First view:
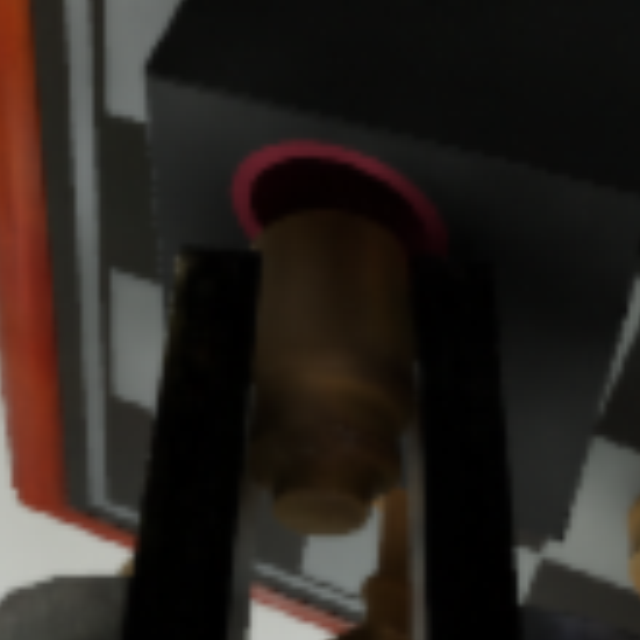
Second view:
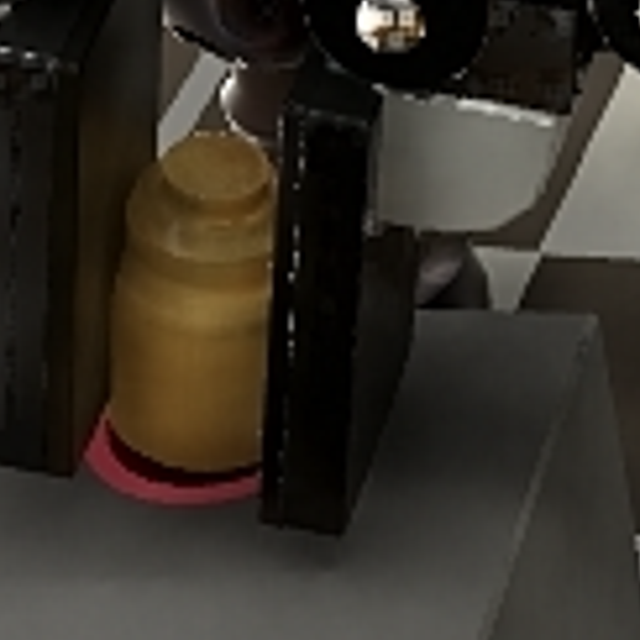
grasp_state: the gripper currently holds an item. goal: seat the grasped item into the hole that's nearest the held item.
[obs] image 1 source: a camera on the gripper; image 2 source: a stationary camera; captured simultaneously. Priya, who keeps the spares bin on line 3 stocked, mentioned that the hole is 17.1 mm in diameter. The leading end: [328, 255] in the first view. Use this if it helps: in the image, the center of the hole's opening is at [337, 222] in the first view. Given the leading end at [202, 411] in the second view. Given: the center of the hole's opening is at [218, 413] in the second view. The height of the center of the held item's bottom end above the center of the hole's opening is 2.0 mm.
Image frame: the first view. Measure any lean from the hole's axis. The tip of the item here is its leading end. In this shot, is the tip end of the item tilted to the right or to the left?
It's tilted to the left.
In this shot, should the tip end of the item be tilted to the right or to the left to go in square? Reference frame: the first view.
It should be tilted to the right.
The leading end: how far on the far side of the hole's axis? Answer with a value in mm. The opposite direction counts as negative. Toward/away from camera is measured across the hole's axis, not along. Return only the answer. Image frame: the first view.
2.3
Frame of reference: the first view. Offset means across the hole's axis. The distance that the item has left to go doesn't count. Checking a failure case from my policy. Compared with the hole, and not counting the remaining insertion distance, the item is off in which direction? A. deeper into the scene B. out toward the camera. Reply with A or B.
A
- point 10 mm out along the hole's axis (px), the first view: [306, 314]
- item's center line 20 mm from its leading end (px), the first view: [322, 471]
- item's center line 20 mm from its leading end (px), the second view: [214, 201]
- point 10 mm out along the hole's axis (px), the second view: [192, 307]
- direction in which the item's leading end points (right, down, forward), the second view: [-0.11, 0.73, 0.67]
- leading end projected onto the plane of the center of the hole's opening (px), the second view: [208, 432]
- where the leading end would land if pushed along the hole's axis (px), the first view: [334, 237]
